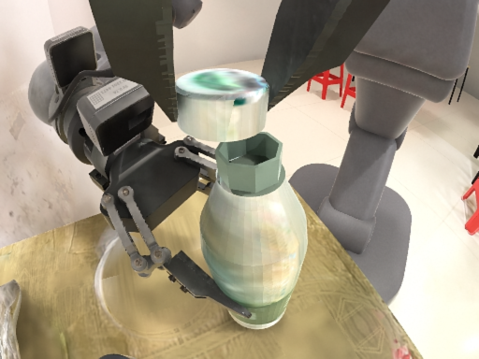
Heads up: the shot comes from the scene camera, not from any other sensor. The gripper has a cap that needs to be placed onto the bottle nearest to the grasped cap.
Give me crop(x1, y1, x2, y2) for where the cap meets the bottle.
crop(120, 40, 300, 220)
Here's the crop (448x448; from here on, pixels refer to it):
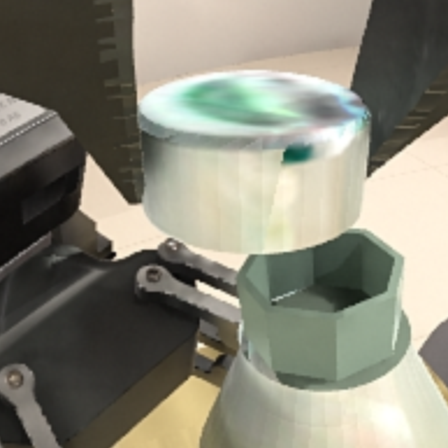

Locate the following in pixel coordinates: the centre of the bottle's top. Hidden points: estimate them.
(321, 265)

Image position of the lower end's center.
(252, 198)

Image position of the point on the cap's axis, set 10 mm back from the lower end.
(252, 130)

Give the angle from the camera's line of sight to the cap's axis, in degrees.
63

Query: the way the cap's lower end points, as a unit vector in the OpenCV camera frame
[-0.04, 0.74, 0.67]

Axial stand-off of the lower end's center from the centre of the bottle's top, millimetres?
11.2 mm

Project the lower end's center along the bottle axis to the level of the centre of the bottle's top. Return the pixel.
(260, 265)

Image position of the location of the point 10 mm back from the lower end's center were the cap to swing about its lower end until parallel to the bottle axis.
(244, 130)

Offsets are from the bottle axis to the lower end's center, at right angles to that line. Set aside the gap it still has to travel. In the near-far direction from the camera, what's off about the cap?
It's too far from the camera.

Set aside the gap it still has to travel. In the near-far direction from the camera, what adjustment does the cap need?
Move it nearer the camera.

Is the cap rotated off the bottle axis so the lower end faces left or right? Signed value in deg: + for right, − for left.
-6

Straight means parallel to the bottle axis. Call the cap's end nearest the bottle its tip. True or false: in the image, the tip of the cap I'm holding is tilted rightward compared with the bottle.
False
